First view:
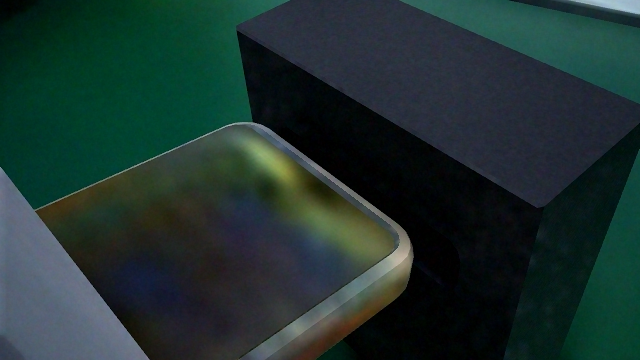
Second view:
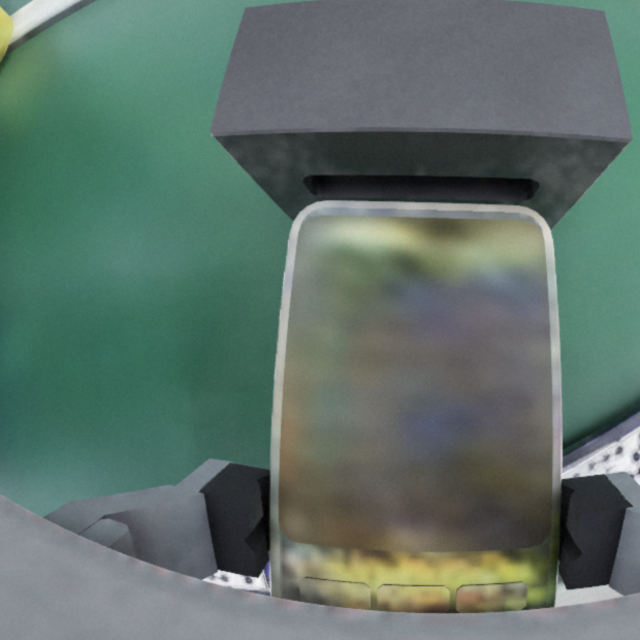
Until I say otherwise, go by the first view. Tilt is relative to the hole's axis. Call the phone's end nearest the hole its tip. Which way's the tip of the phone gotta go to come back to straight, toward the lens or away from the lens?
Toward
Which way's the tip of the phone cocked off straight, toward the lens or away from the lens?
Away
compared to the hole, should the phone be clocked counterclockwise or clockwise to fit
counterclockwise
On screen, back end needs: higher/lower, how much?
Lower, 4°
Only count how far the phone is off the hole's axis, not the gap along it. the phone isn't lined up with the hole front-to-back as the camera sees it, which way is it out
forward, toward the camera
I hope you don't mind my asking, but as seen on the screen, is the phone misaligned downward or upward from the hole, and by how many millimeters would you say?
Upward, 6.2 mm
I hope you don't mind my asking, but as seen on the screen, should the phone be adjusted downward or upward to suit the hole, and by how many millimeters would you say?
Downward, 6.2 mm
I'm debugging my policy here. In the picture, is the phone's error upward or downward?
Upward
